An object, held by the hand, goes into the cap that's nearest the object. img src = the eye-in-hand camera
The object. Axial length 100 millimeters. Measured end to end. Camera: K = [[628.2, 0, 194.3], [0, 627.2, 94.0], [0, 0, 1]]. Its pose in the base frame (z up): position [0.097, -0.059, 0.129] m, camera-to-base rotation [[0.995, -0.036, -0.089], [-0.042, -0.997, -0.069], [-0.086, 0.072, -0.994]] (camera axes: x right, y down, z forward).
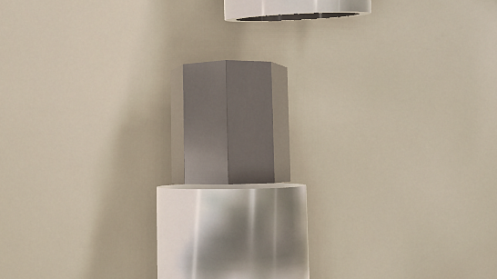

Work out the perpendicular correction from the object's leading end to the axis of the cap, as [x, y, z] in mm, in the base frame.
[12.1, 0.0, -3.1]

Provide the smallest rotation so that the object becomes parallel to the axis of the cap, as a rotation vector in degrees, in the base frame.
[10, 0, 1]

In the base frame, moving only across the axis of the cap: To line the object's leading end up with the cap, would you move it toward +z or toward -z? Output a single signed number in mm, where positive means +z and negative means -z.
-3

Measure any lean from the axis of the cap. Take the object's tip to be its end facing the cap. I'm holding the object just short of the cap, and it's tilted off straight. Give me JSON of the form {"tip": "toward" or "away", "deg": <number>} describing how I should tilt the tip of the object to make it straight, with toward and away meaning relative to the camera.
{"tip": "toward", "deg": 10}

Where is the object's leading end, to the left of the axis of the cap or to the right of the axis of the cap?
Left

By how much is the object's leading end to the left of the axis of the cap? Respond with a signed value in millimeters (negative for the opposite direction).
12

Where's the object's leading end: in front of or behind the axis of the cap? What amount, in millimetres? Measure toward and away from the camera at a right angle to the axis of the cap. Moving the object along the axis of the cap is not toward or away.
Unclear from this view: probably between 6 mm in front and 4 mm behind. I'd look again from closer, or from another side.
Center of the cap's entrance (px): [296, 17]
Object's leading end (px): [228, 69]
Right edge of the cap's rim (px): [359, 14]
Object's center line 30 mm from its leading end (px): [232, 247]
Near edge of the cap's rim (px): [300, 13]
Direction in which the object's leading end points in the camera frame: [-0.02, -0.99, 0.11]
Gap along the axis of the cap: 8 mm
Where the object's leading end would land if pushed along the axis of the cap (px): [226, 19]
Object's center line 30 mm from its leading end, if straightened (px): [234, 240]
